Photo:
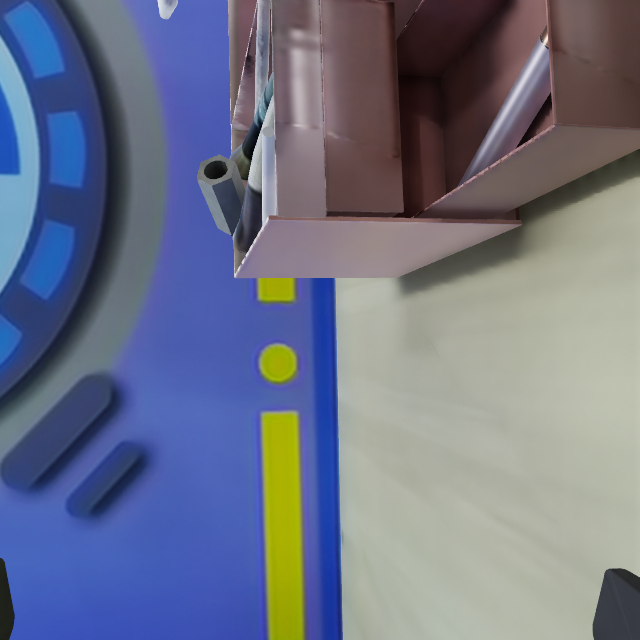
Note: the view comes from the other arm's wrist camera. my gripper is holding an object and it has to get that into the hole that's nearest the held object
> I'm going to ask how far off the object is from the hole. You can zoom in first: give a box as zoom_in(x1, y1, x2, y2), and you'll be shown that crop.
zoom_in(80, 0, 340, 260)
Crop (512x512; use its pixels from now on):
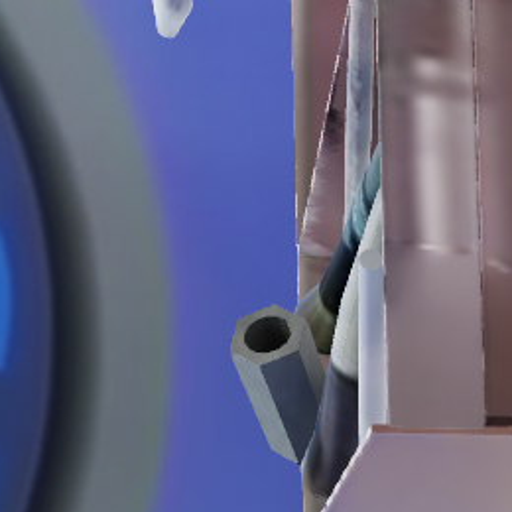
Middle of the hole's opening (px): (267, 334)
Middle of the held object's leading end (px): (166, 33)
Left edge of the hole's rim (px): (244, 342)
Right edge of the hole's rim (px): (290, 326)
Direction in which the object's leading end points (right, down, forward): [-0.34, 0.56, 0.75]
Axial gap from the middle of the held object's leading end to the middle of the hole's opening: 94.6 mm

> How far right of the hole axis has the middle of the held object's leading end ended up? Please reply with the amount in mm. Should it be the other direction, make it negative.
3.0

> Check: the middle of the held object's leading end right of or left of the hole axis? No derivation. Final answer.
Right

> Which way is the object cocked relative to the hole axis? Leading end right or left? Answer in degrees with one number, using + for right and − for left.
-28

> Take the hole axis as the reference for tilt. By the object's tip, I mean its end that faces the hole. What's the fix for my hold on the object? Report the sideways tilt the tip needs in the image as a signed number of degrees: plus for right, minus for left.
28°
